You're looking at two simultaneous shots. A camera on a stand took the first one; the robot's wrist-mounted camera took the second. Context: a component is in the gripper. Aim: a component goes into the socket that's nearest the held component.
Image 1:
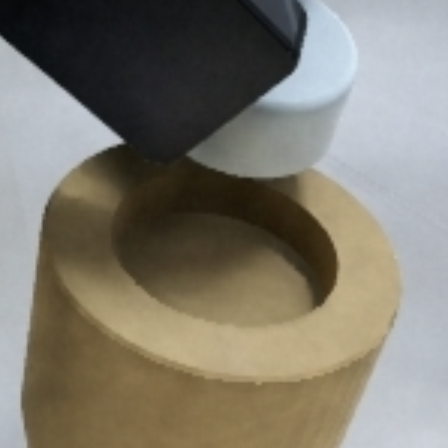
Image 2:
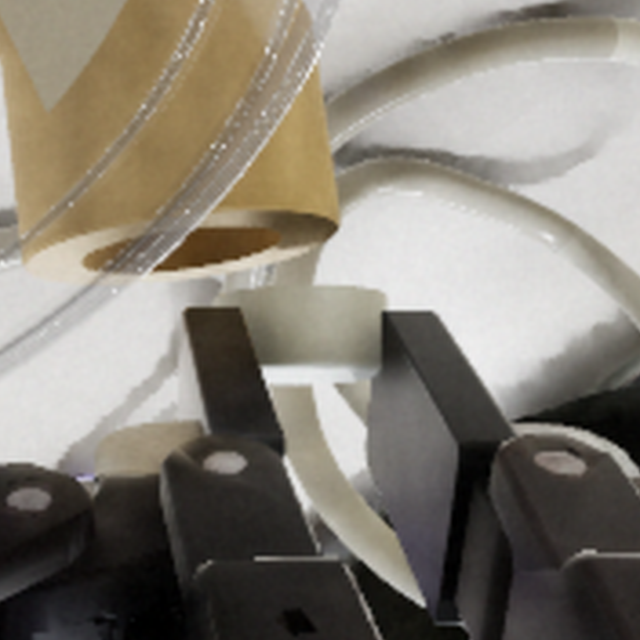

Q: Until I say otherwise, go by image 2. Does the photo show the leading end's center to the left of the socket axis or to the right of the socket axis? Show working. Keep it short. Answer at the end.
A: Leading end at (299, 298), socket at (181, 251)
Gap along the axis ≈ 8.1 mm
Pushed straight in, it lands at (291, 236)
Its miss has a component of 111.4 px right
Scale that way ≈ 7.82 px/mm
Offset = 111.4 / 7.82 = 14.2 mm
Answer: Right

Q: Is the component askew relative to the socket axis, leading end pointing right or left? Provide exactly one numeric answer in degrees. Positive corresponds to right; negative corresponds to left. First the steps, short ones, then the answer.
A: Leading end at (299, 298)
10 mm back along its center line: (301, 375)
If it were straight, that would be at (310, 375)
The difference has a component of 9.4 px left
At about 8.0 px/mm, that's 9.4 / 8.0 = 1.2 mm
Its rear end leans asin(1.2 / 10) = 7° that way, so its leading end points right
Answer: 7
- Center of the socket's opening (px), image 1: (225, 245)
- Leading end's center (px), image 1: (243, 110)
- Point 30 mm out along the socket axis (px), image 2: (209, 481)
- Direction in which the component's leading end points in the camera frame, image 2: [0.00, -0.99, 0.12]
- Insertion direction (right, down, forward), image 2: [-0.11, -0.98, 0.14]
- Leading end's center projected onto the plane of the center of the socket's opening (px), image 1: (228, 168)
